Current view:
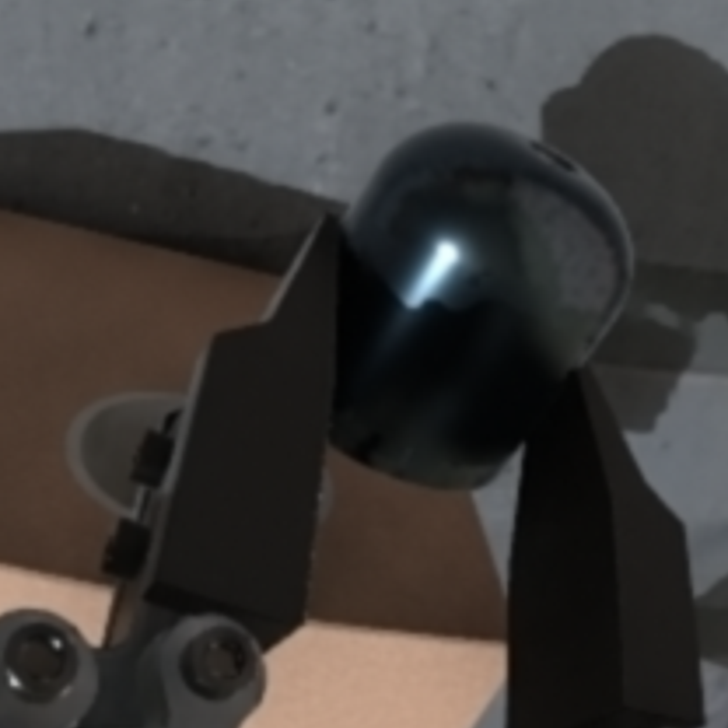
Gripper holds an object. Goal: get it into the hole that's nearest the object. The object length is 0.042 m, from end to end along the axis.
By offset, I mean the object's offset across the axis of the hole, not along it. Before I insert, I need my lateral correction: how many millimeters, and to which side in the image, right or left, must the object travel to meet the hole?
23 mm, left
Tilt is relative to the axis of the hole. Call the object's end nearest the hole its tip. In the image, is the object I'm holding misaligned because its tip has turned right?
No
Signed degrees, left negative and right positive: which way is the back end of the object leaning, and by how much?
+10°
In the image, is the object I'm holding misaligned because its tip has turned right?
No
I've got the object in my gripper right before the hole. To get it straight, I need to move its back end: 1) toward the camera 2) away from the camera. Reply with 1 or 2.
2
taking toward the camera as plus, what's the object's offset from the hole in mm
+2 mm
